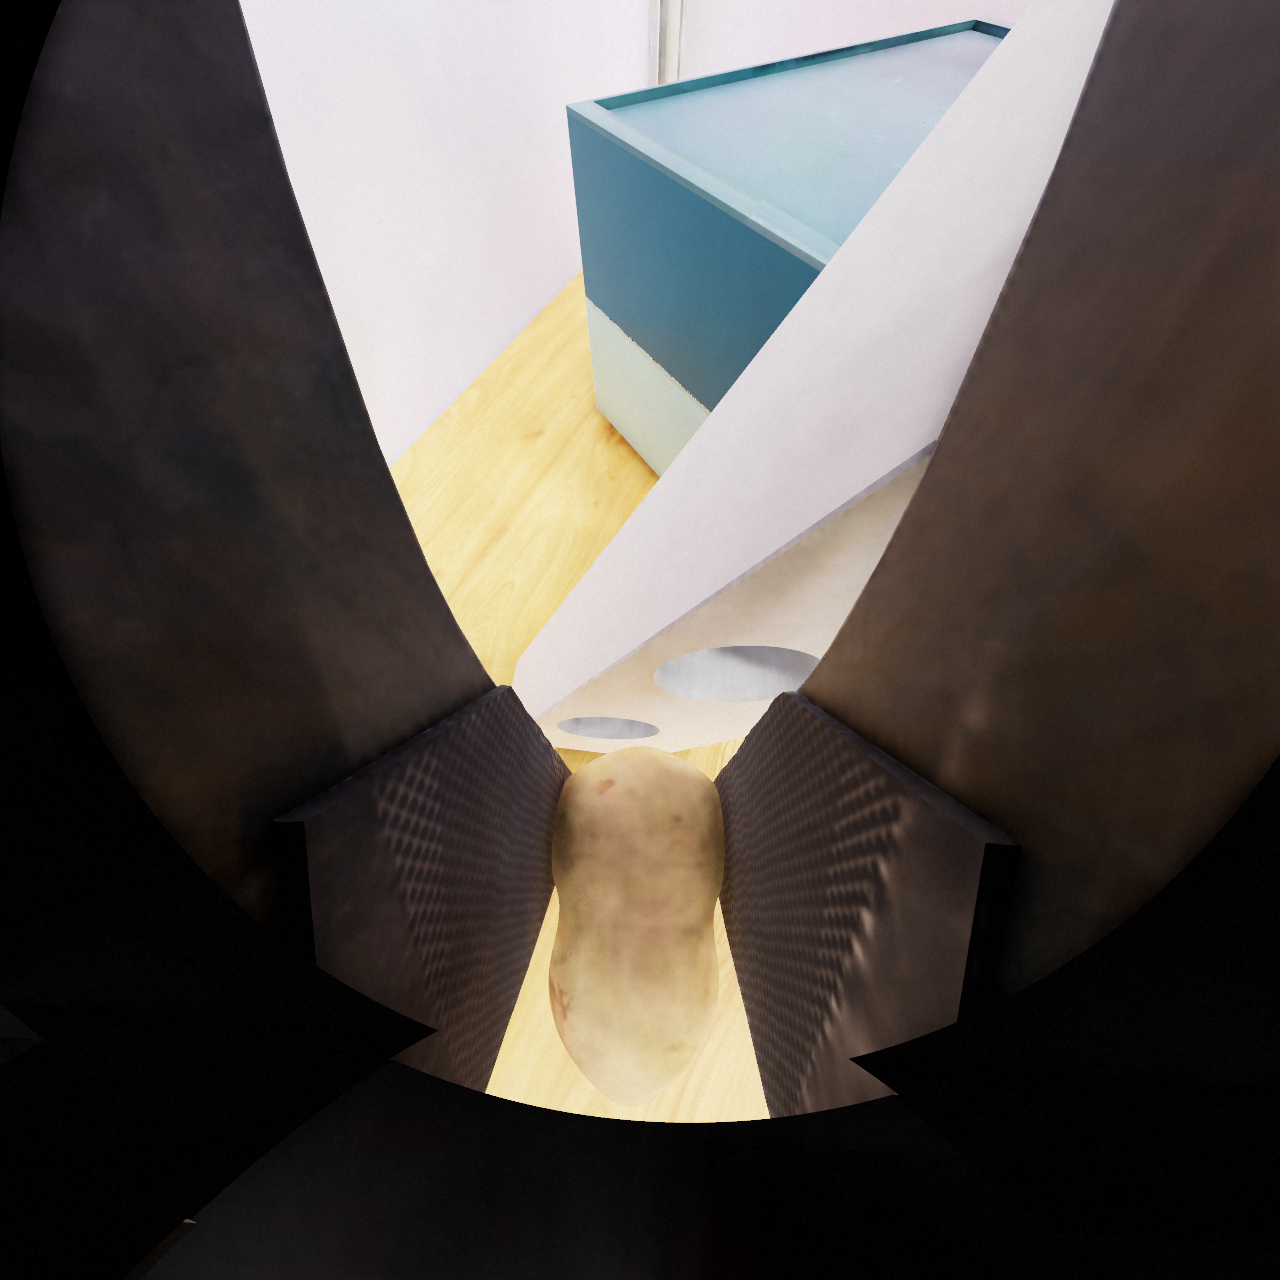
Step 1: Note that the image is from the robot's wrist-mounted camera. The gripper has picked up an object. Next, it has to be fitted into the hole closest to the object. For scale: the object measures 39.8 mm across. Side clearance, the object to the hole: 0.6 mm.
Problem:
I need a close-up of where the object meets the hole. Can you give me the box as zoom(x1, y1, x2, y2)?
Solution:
zoom(290, 560, 990, 1260)
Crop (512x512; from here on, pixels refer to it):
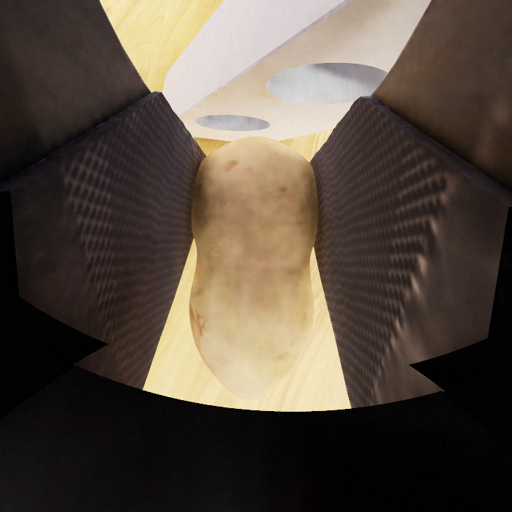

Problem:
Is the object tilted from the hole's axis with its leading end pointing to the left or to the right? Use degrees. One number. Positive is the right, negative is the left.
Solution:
+0.3

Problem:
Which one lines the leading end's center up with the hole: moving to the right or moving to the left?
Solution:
Right
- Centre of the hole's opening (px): x=326, y=87
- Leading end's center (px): x=258, y=136
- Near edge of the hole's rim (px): x=334, y=62
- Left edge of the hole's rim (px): x=266, y=87
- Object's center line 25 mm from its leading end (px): x=254, y=226
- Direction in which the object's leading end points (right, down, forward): [0.04, -0.91, 0.42]
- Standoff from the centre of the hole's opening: 16.9 mm
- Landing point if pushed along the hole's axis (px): x=259, y=86
